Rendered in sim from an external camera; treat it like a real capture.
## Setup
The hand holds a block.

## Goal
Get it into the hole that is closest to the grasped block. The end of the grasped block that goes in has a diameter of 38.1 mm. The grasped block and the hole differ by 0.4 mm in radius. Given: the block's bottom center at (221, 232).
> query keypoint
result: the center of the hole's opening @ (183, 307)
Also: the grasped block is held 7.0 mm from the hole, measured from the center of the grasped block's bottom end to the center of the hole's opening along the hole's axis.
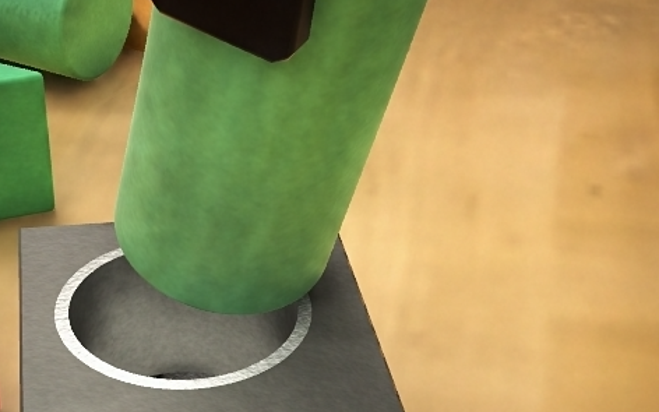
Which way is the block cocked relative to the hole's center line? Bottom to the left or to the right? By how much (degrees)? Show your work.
Bottom at (221, 232)
30 mm back along its center line: (257, 104)
If it were straight, that would be at (222, 75)
The difference has a component of 34.4 px to the right
At about 6.29 px/mm, that's 34.4 / 6.29 = 5.5 mm
Its top leans asin(5.5 / 30) = 11° that way, so its bottom points to the left
Answer: Left, 11°
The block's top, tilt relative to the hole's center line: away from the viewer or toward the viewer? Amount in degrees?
Toward, 14°
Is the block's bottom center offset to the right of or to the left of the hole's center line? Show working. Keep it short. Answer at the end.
Bottom at (221, 232), hole at (183, 307)
Gap along the axis ≈ 7.0 mm
Pushed straight in, it lands at (221, 265)
Its miss has a component of 38.6 px to the right
Scale that way ≈ 5.75 px/mm
Offset = 38.6 / 5.75 = 6.7 mm
Answer: Right
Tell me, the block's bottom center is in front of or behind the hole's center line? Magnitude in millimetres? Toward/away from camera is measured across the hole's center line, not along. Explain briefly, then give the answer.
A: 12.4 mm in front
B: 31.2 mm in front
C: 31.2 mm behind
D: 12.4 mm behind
Bottom at (221, 232), hole at (183, 307)
Gap along the axis ≈ 7.0 mm
Pushed straight in, it lands at (221, 265)
Its miss has a component of 41.2 px away from the viewer
Scale that way ≈ 3.32 px/mm
Offset = 41.2 / 3.32 = 12.4 mm
Answer: D
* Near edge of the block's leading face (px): (218, 316)
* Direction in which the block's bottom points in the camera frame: [-0.18, 0.62, 0.76]
